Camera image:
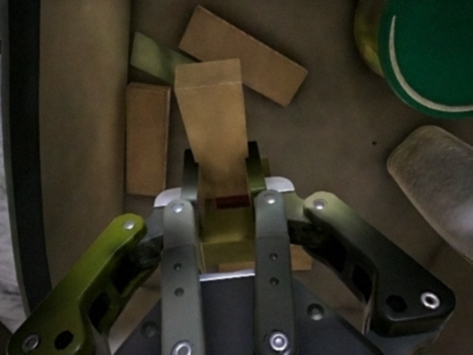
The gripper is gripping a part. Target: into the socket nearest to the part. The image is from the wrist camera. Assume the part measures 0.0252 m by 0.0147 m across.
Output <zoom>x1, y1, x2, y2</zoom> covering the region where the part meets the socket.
<zoom>90, 10, 330, 250</zoom>
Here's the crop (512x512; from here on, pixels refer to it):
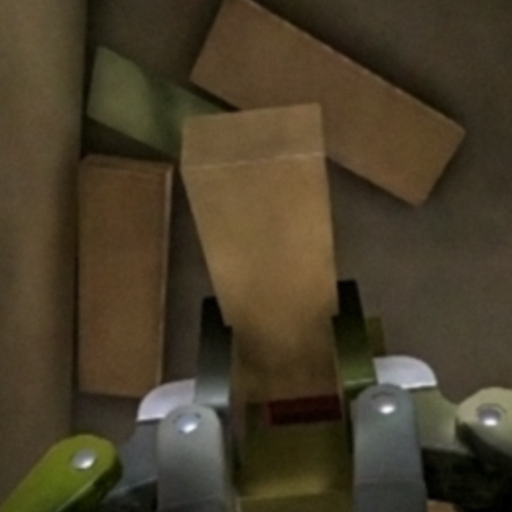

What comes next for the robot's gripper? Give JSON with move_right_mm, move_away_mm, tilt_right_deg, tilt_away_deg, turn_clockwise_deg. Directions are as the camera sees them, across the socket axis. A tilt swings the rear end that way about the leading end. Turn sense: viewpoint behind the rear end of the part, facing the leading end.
{"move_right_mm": 3.9, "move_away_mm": -5.2, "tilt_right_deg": 2, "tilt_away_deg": -7, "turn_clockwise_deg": 0}

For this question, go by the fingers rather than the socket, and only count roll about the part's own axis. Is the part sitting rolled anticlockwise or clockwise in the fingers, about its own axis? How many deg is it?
Clockwise, 1°

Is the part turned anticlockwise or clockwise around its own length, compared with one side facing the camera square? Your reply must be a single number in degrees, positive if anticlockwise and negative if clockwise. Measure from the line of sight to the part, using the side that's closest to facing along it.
-6
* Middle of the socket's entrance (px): (312, 395)
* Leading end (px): (295, 375)
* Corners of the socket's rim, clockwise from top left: (261, 372), (359, 364), (365, 418), (263, 426)
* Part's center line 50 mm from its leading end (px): (270, 237)
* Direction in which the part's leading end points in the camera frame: [0.08, 0.58, 0.81]
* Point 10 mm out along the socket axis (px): (310, 377)
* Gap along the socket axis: 1.9 mm
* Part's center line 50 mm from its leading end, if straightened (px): (279, 259)
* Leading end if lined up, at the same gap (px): (312, 391)
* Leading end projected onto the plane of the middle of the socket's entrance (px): (295, 378)
